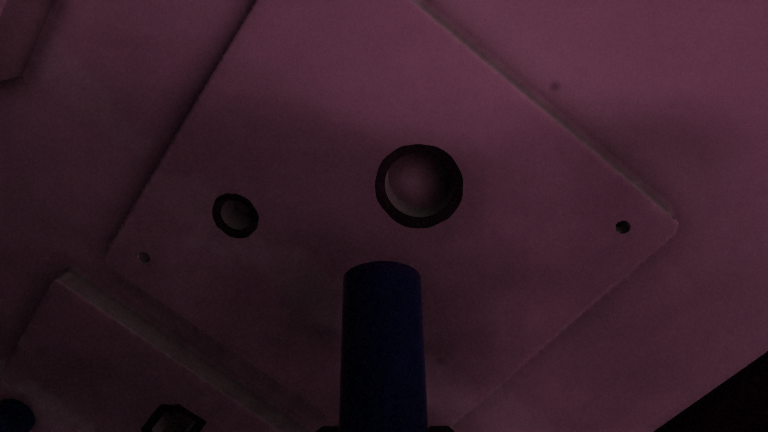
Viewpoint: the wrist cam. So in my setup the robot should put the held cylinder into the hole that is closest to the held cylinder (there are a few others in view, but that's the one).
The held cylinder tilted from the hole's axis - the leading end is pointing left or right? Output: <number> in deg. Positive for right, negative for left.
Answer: -15
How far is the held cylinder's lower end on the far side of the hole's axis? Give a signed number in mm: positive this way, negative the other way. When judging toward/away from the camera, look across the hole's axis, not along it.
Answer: +10.4
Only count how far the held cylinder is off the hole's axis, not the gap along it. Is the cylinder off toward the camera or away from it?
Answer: away
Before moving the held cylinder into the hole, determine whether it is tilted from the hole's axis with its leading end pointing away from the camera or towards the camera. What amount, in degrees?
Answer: 35° towards
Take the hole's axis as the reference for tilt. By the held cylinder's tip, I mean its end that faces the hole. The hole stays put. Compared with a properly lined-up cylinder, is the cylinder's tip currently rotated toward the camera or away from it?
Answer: The tip is rotated 35° toward the camera.
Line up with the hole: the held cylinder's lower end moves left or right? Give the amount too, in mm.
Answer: 2.5 mm right
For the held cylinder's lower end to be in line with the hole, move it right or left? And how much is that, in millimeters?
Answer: 2.5 mm right
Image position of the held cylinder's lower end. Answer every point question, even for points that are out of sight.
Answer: (382, 276)
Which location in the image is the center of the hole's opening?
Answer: (418, 186)
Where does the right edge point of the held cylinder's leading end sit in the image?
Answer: (420, 278)
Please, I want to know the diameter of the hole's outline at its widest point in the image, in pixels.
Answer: 69
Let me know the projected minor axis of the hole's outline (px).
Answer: 64
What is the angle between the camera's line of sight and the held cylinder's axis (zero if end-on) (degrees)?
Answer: 66
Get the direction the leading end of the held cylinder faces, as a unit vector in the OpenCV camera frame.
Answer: [-0.01, -0.86, 0.51]
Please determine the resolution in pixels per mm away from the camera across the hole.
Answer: 3.8
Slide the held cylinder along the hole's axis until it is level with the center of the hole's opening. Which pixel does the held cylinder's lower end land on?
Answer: (398, 220)
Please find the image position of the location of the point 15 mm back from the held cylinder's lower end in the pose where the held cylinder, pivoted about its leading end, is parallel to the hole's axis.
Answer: (370, 316)
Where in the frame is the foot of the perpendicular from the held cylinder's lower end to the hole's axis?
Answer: (406, 236)
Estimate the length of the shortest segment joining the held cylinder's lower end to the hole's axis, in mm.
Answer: 10.7
